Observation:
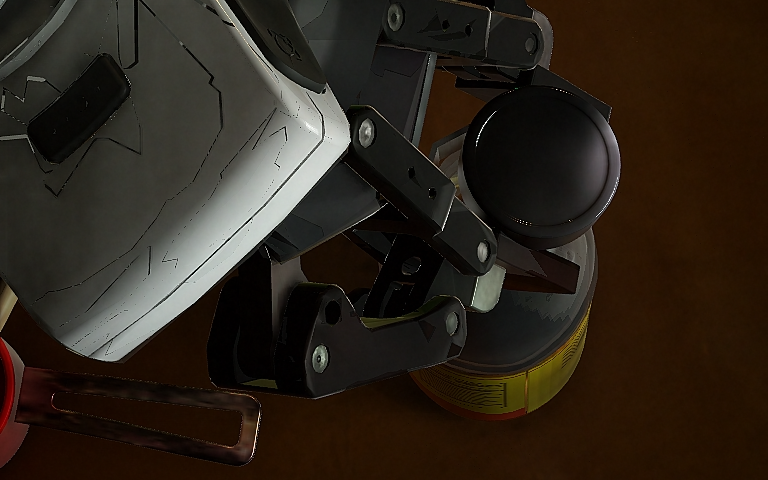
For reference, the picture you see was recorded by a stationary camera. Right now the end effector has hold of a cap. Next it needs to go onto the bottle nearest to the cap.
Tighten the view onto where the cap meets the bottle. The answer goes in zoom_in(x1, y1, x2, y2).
zoom_in(328, 0, 768, 440)
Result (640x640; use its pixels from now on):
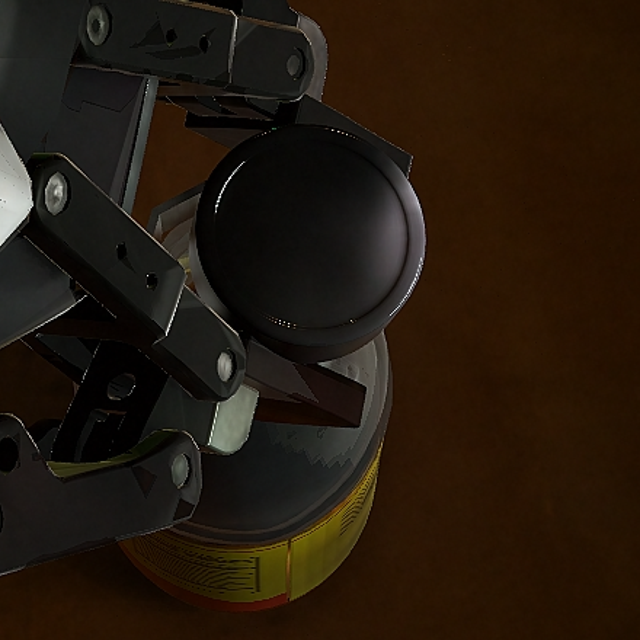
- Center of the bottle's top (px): (225, 266)
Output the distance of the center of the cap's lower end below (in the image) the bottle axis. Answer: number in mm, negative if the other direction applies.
-0.2
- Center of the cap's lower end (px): (299, 255)
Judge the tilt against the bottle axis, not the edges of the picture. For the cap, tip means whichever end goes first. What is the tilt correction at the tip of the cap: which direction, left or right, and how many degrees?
Right, 7°
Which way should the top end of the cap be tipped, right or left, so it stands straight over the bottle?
It should be tipped left.
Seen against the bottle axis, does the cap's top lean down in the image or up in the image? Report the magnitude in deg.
Down, 1°
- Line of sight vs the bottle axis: 12°
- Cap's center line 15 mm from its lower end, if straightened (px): (298, 234)
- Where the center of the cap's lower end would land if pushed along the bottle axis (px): (299, 264)
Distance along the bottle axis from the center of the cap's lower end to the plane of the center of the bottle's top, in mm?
Hard to tell from nearly end-on: probably 0 to 45 mm. A look from the side would settle it.
